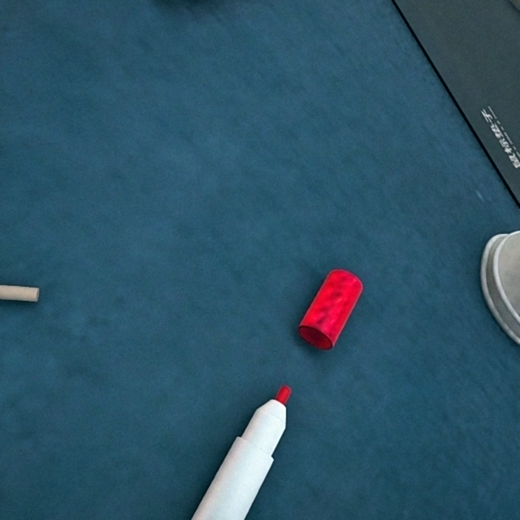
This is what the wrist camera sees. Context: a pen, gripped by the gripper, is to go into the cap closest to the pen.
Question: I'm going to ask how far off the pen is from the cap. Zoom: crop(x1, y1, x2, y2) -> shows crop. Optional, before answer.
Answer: crop(210, 280, 410, 480)
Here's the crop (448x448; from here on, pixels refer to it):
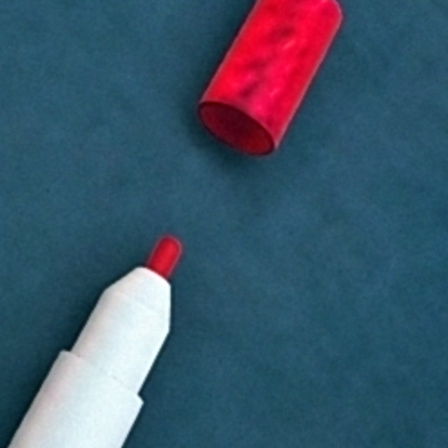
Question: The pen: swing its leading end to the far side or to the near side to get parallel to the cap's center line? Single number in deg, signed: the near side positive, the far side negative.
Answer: -0.7
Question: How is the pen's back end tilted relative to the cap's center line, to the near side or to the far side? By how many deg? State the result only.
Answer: 0.7° to the far side
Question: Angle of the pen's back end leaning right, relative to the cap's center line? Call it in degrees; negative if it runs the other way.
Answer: 0.9
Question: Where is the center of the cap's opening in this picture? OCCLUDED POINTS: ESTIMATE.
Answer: (234, 129)
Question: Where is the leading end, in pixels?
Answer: (173, 239)
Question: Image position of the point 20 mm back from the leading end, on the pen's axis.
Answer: (114, 352)
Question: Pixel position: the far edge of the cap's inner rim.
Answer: (227, 143)
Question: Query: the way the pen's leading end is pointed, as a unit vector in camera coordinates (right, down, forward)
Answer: [0.49, -0.72, 0.49]
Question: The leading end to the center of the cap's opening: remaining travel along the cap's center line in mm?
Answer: 23.0 mm
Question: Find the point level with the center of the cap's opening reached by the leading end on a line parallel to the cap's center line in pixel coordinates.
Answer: (234, 128)
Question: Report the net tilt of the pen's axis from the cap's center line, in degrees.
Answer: 1.2
